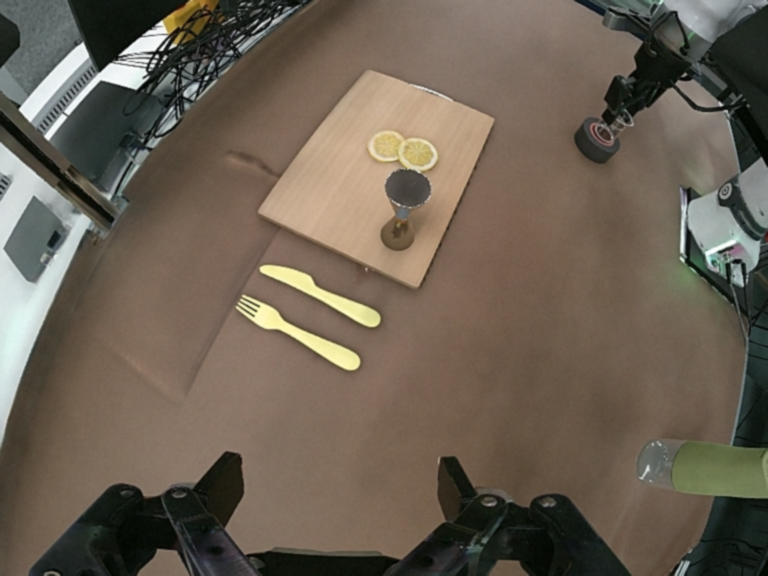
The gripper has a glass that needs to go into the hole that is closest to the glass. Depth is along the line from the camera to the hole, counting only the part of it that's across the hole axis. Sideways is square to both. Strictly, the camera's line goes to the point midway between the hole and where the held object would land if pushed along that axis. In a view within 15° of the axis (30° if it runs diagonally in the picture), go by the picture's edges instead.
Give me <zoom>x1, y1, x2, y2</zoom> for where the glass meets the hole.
<zoom>550, 90, 650, 190</zoom>
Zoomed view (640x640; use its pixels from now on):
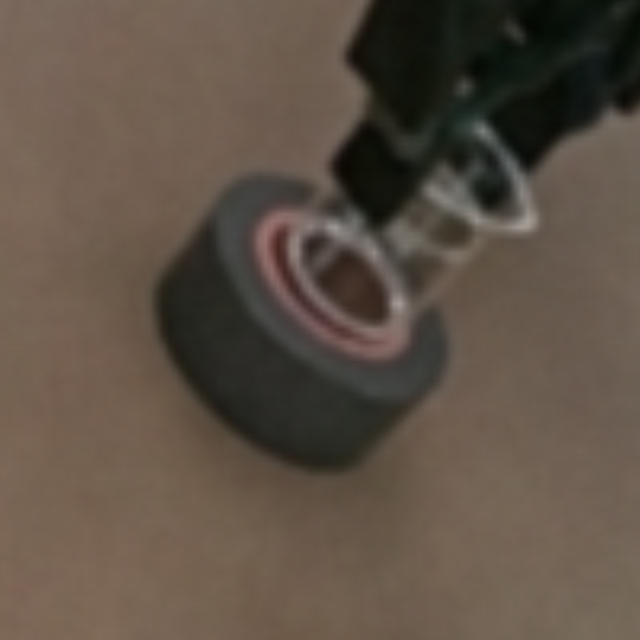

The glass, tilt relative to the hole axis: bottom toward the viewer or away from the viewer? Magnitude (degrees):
1° away

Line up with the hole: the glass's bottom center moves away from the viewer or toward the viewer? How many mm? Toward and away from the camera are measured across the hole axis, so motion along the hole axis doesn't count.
Can't tell exactly from this view: probably between 12.0 mm toward and 3.0 mm away. I'd look again from closer, or from another side.

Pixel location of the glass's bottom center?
(342, 282)

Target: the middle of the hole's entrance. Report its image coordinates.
(335, 281)

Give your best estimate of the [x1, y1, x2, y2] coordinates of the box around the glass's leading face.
[284, 226, 399, 340]

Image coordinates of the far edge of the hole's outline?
(360, 251)

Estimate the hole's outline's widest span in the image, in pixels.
158

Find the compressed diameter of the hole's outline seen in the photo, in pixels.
81

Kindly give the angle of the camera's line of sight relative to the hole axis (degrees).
56

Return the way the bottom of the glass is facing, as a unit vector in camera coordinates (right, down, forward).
[-0.06, 0.26, 0.96]

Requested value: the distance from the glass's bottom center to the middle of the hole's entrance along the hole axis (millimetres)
2.3

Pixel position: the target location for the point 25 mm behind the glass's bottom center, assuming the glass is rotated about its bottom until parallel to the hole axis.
(387, 229)

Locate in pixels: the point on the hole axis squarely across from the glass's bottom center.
(339, 276)

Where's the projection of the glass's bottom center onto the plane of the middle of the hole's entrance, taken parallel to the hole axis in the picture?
(338, 287)
